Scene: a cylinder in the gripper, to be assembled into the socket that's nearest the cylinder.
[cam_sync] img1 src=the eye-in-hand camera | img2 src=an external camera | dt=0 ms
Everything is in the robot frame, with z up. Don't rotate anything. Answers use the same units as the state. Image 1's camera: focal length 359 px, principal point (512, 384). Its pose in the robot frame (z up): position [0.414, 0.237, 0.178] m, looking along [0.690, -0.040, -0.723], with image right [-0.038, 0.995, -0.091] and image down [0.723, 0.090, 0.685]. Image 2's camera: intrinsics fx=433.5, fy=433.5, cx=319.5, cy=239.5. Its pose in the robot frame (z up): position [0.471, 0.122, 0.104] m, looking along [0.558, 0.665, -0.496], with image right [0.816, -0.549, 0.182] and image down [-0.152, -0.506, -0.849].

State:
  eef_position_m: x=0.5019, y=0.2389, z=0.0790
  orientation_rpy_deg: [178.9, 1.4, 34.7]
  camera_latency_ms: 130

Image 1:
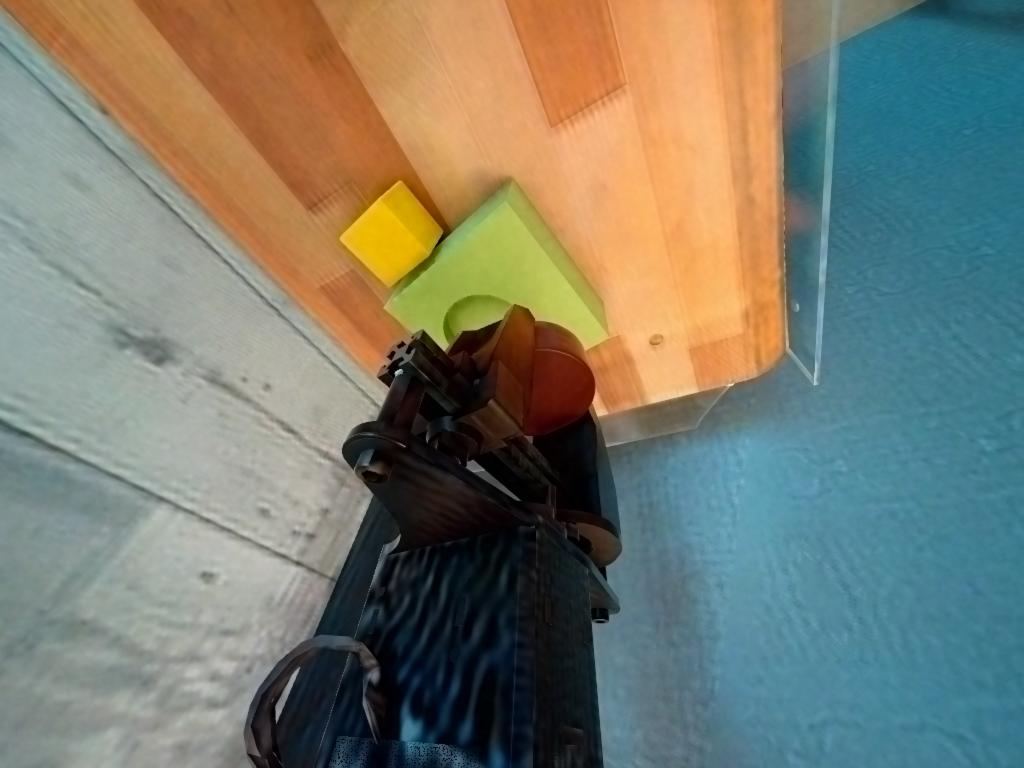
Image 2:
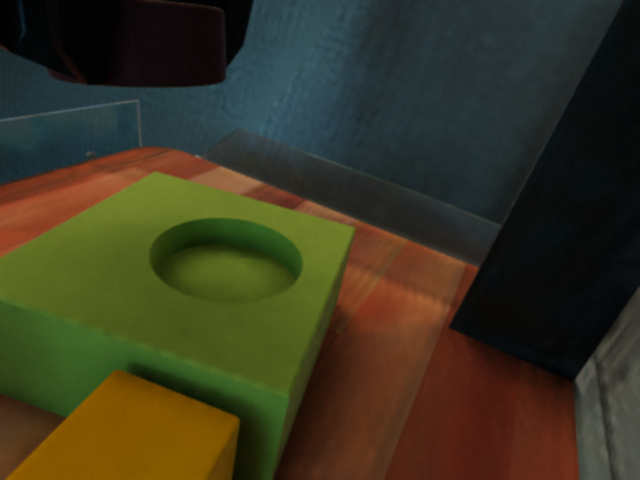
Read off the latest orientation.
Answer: [178.9, 1.4, 34.7]
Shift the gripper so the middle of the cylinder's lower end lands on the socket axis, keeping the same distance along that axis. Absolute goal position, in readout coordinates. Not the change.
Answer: x=0.5181, y=0.2155, z=0.0790
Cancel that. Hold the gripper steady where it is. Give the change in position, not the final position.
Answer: x=0.0000, y=0.0000, z=0.0000
